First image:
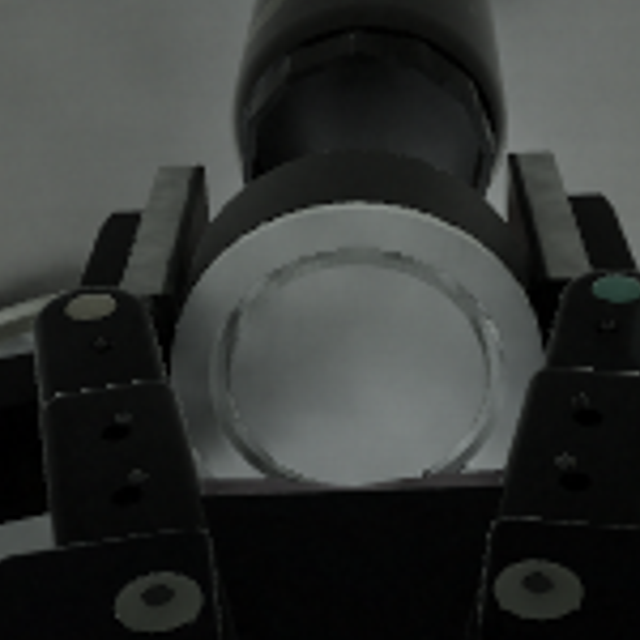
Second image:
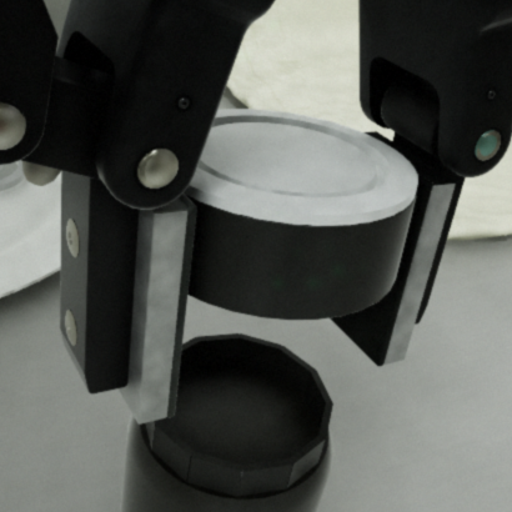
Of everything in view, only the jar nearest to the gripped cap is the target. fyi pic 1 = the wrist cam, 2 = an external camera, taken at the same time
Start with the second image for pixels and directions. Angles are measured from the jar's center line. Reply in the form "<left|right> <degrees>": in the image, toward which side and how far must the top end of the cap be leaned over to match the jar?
right 3
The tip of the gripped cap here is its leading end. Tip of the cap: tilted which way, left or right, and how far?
3° to the right
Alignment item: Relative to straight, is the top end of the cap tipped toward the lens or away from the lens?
The top end is tipped 6° away from the lens.
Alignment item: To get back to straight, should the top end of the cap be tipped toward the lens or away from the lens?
The top end should be tipped 6° toward the lens.
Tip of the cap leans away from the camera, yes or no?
No
